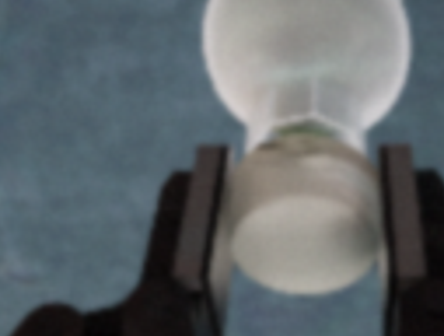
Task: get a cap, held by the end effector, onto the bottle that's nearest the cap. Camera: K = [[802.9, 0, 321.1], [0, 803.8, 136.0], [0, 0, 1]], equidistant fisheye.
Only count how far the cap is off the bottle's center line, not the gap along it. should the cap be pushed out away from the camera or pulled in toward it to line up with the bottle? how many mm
pulled in toward the camera, 1.9 mm
